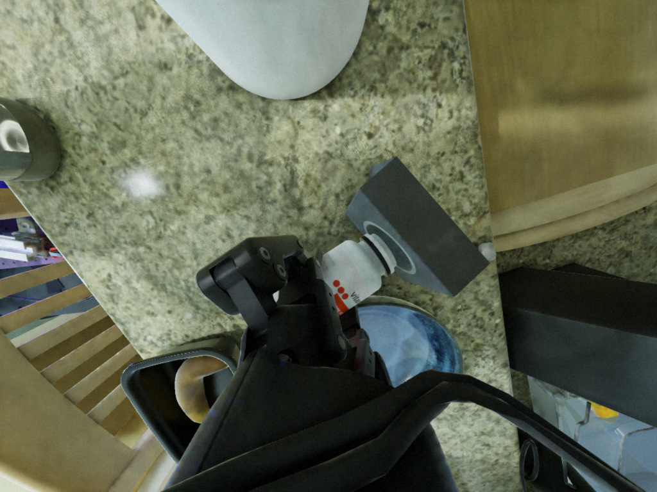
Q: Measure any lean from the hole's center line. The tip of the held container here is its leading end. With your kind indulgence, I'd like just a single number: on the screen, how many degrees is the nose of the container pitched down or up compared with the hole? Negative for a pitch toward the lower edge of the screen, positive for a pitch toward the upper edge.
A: -8°
